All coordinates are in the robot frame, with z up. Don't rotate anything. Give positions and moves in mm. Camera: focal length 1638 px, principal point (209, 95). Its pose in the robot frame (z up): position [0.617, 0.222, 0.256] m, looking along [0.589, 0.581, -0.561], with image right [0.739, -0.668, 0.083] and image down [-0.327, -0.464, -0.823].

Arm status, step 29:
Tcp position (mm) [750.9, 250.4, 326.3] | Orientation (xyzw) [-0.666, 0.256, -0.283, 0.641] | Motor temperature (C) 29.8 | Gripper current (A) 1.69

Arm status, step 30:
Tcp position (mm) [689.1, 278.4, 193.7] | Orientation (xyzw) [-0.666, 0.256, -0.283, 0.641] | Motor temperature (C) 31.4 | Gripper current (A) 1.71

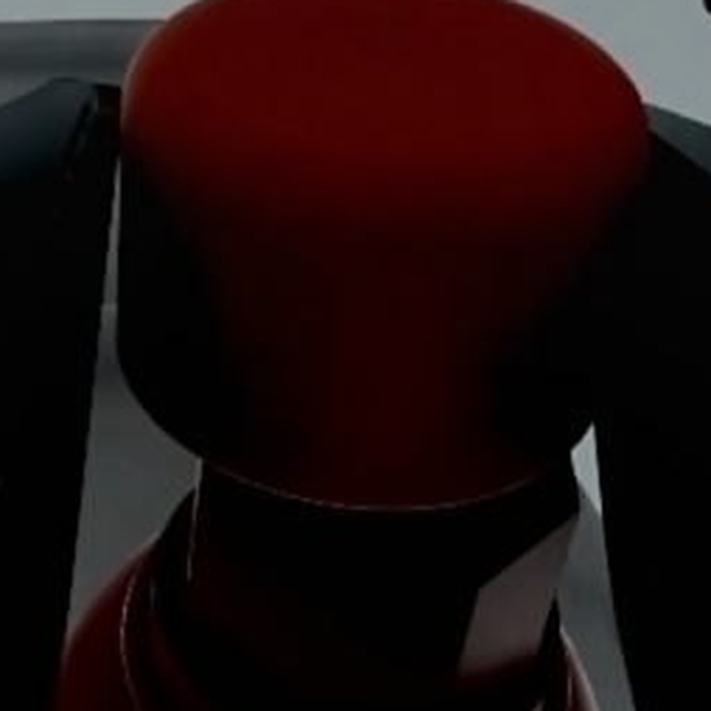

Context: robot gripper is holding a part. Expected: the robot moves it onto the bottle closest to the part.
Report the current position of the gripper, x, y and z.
[689.1, 278.4, 193.7]
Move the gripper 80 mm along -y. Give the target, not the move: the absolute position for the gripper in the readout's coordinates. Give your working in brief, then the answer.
Now at [689.1, 278.4, 193.7]
Move by [0.0, -80.0, 0.0]
x: 689.1 + 0.0 = 689.1
y: 278.4 - 80.0 = 198.4
z: 193.7 + 0.0 = 193.7
So: [689.1, 198.4, 193.7]
